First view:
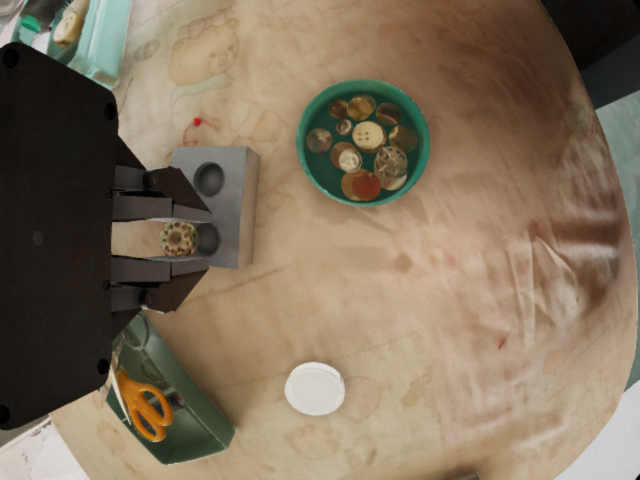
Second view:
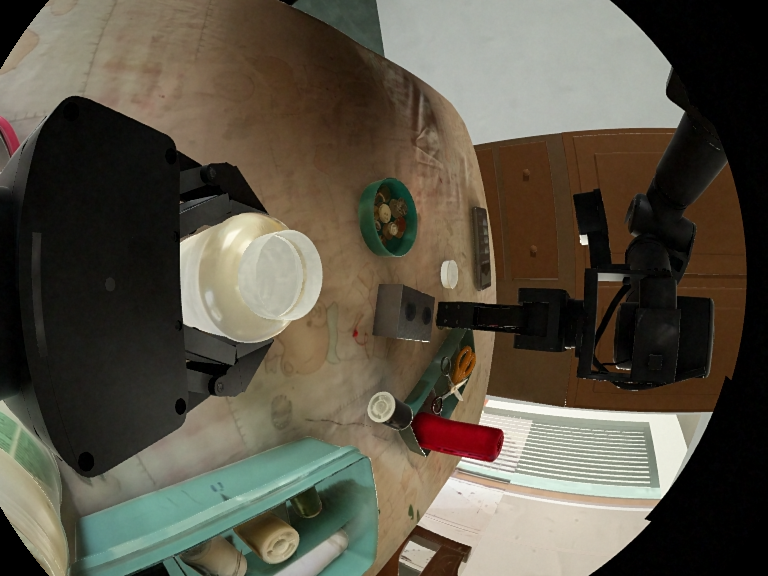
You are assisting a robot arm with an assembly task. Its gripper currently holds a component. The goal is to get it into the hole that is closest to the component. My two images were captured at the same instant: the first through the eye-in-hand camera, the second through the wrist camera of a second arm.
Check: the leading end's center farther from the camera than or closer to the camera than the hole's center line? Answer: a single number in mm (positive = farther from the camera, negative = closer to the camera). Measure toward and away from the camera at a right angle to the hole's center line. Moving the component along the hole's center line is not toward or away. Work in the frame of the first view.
5.2

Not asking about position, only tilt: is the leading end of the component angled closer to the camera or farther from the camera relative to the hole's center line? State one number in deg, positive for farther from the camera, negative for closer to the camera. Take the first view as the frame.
9.0

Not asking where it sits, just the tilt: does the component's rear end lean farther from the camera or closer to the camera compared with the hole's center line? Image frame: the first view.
closer

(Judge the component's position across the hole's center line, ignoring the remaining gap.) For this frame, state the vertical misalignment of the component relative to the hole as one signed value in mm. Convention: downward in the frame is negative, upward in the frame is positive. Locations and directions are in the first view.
+1.0 mm
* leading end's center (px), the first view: (183, 239)
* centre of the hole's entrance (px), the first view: (204, 239)
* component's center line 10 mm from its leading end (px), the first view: (176, 239)
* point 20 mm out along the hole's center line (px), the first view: (188, 241)
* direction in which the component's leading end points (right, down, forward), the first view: [-0.06, 0.00, 1.00]
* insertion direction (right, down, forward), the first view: [0.09, -0.06, 0.99]
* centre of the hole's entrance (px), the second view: (426, 315)
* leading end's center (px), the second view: (439, 321)
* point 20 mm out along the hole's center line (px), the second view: (442, 316)
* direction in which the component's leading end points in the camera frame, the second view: [-0.78, 0.15, 0.61]
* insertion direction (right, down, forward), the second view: [-0.81, -0.01, 0.58]
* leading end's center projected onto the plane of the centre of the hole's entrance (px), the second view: (426, 320)
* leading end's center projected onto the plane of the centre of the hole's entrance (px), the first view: (196, 238)

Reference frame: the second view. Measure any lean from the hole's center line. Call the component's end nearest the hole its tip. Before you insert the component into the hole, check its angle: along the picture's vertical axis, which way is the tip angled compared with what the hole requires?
Down
